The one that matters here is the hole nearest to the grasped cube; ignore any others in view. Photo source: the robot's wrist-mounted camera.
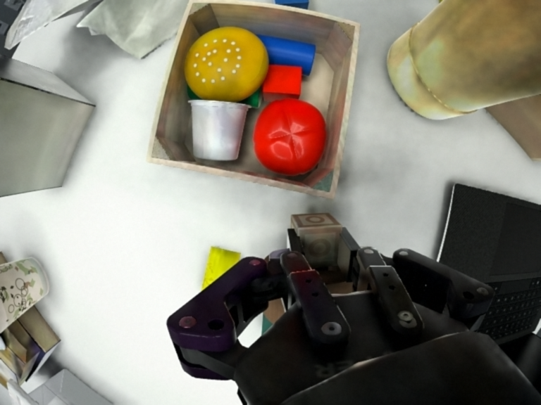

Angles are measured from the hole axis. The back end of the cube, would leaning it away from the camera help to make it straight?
Yes
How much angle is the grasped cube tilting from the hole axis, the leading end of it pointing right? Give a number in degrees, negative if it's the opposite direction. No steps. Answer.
2
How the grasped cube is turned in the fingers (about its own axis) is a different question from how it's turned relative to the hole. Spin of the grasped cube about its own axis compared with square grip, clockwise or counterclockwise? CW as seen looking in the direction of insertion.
counterclockwise
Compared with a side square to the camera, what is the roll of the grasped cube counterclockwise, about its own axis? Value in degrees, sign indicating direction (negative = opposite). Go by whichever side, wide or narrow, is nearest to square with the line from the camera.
15
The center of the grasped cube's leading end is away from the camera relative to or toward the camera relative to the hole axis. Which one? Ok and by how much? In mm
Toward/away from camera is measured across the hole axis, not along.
toward, 0.2 mm
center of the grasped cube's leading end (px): (313, 258)
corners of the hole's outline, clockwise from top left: (290, 254), (329, 255), (337, 270), (292, 270)
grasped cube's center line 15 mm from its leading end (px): (314, 238)
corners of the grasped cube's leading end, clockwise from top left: (290, 250), (327, 248), (339, 265), (296, 269)
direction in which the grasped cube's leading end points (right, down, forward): [0.02, 0.97, 0.25]
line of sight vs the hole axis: 69°
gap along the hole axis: 3.2 mm
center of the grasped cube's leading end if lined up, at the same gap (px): (312, 258)
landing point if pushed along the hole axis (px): (313, 262)
